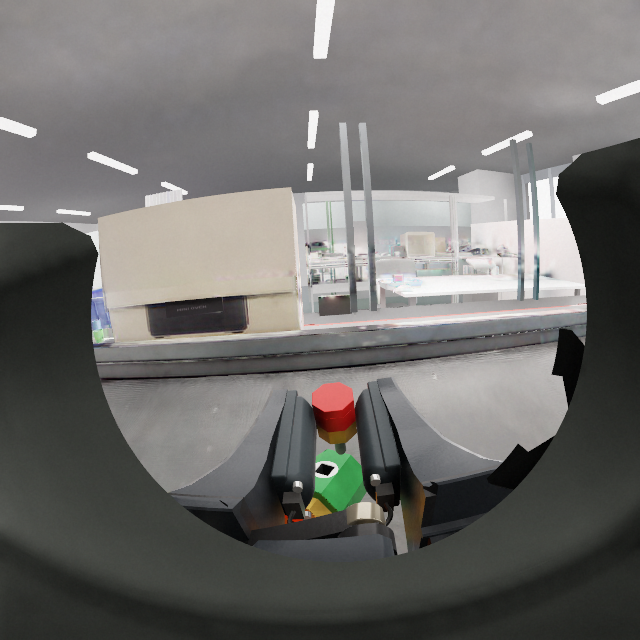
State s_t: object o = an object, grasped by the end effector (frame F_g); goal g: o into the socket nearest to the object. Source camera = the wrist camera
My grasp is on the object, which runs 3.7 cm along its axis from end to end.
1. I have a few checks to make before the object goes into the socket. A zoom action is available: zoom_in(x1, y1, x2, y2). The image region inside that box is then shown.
zoom_in(290, 380, 400, 490)
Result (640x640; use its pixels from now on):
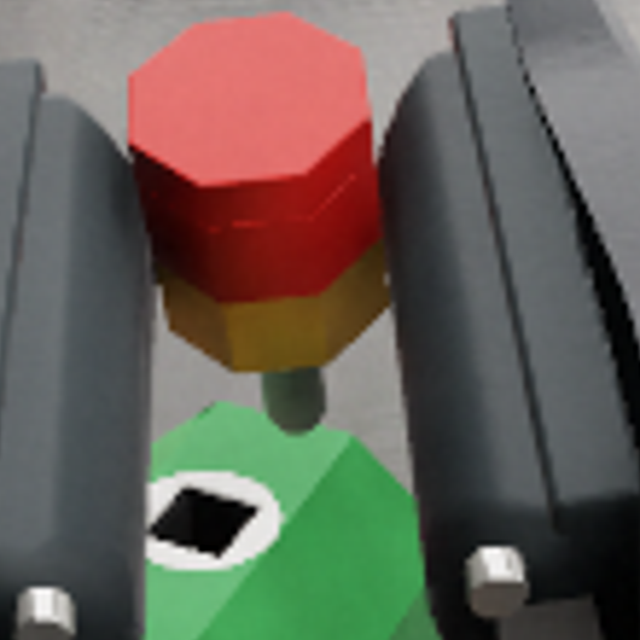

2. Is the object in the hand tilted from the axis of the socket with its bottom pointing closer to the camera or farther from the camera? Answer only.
farther

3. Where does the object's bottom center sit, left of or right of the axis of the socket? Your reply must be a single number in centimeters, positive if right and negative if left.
+0.82

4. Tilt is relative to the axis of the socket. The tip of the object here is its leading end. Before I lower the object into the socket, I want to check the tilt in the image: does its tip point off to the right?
Yes

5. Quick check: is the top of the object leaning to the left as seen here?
Yes.
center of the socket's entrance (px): (202, 519)
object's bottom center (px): (298, 419)
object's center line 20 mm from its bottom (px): (272, 259)
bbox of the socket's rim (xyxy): [146, 486, 256, 553]
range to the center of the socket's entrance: 15.9 cm
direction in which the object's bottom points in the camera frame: [0.14, 0.86, 0.50]
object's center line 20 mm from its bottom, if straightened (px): (289, 207)
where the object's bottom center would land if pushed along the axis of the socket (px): (301, 513)
